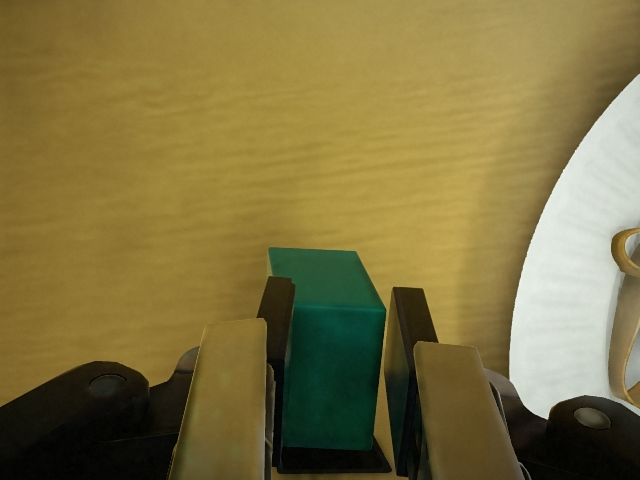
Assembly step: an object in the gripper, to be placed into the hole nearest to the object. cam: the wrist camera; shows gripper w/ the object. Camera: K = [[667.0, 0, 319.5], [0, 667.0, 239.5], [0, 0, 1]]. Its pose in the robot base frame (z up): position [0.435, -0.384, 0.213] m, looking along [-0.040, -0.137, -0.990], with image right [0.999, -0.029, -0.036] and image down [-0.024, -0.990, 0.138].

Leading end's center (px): (312, 407)
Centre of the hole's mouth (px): (323, 438)
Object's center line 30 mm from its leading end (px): (316, 293)
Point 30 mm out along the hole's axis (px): (319, 321)
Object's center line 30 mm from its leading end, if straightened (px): (308, 283)
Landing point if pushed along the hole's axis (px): (314, 449)
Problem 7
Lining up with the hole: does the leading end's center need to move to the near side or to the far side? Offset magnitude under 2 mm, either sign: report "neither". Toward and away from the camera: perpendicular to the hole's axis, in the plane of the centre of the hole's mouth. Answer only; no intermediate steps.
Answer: Far side
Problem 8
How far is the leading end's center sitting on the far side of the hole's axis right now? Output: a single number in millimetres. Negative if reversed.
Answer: -5.9
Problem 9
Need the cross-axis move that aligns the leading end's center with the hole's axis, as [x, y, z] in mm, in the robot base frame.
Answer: [2.0, 0.0, -6.0]
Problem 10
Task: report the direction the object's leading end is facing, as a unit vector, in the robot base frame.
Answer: [-0.07, -0.97, -0.23]
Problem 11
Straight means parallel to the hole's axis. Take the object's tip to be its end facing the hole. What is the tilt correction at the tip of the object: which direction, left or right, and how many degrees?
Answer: Right, 3°
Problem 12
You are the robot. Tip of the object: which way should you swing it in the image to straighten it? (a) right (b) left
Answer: a
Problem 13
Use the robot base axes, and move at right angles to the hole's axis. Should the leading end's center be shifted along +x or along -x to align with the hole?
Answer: +x
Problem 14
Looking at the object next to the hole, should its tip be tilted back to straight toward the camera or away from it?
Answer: Its tip should be tilted back toward the camera.
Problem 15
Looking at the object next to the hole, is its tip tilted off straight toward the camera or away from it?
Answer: Its tip is tilted off away from the camera.
